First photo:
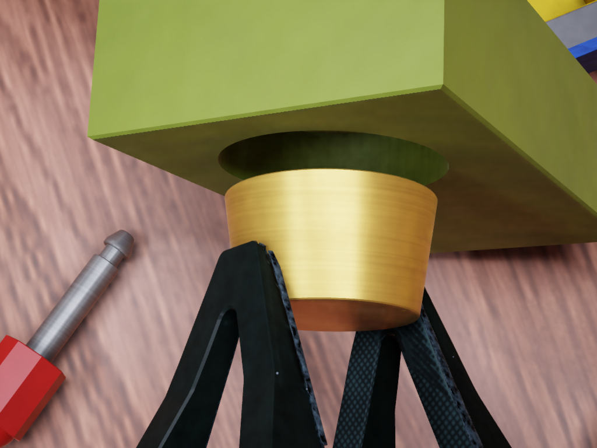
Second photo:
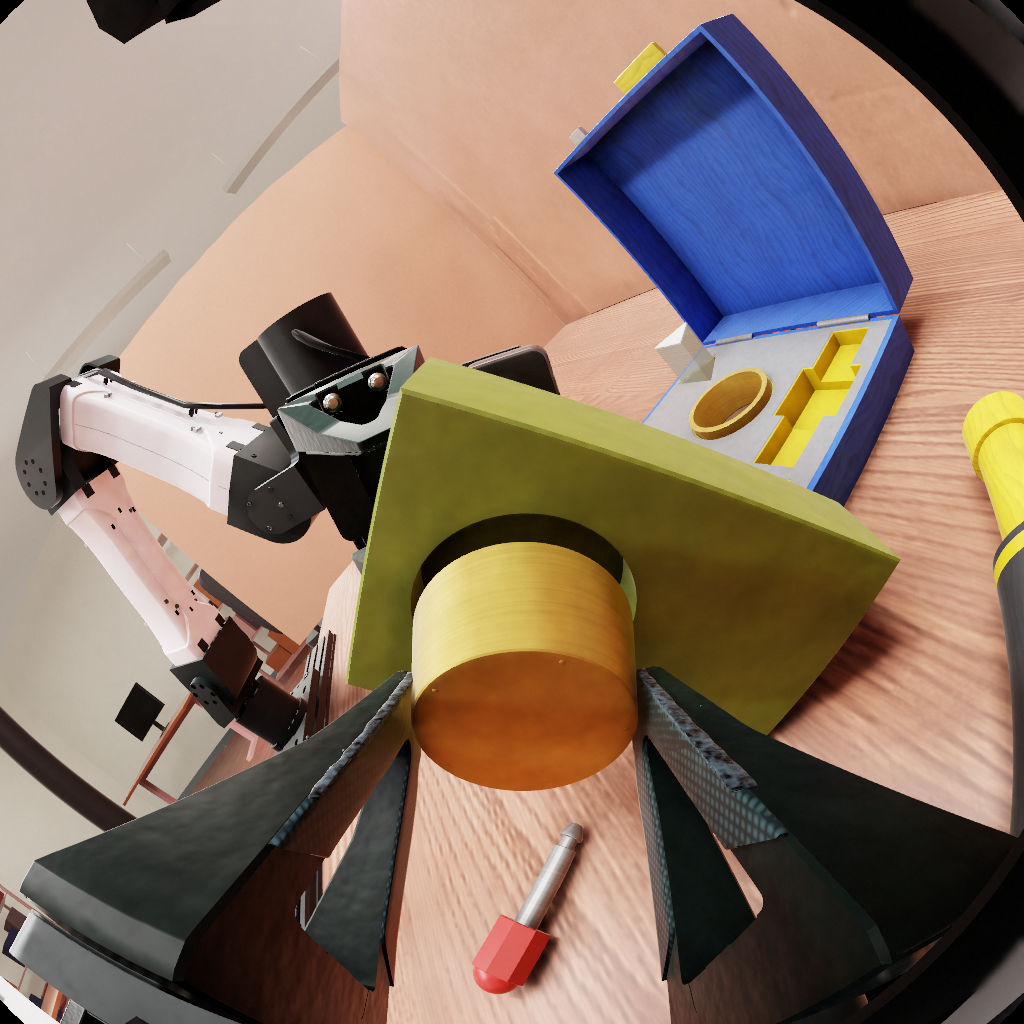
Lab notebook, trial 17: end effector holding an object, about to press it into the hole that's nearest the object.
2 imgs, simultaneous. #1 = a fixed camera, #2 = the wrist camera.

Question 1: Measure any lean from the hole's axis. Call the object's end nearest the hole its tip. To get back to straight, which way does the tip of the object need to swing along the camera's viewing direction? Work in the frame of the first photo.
Toward the camera
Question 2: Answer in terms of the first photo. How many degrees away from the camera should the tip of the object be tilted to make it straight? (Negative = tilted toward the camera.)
-2°
